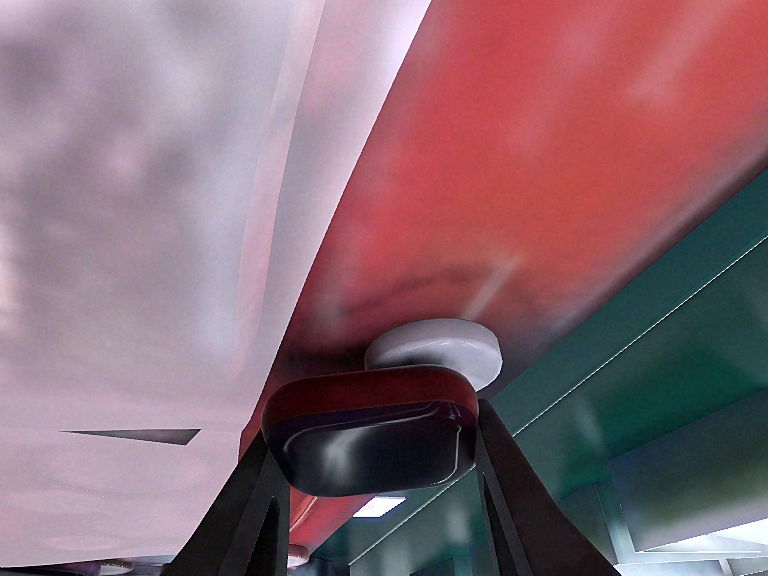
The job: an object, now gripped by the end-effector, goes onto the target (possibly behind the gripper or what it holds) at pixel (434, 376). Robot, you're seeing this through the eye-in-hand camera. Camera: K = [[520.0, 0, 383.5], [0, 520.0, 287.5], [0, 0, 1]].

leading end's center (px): (373, 411)
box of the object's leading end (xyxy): [264, 353, 463, 456]
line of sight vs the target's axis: 64 deg
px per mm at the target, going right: 4.6
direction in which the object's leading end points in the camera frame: [-0.07, -0.73, 0.69]
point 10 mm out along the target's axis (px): (440, 420)
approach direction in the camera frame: [-0.07, -0.81, 0.59]
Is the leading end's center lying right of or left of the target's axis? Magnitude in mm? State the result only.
left, 14.1 mm
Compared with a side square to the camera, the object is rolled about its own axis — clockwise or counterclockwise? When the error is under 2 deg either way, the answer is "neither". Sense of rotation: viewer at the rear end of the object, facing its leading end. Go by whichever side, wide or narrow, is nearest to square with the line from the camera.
counterclockwise
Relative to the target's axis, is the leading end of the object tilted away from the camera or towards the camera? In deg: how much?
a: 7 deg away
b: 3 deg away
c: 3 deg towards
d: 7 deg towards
a
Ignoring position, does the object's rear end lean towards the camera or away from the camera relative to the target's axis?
towards
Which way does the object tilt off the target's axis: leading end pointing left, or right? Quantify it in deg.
0 deg
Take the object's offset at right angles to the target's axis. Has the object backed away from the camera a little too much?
Yes
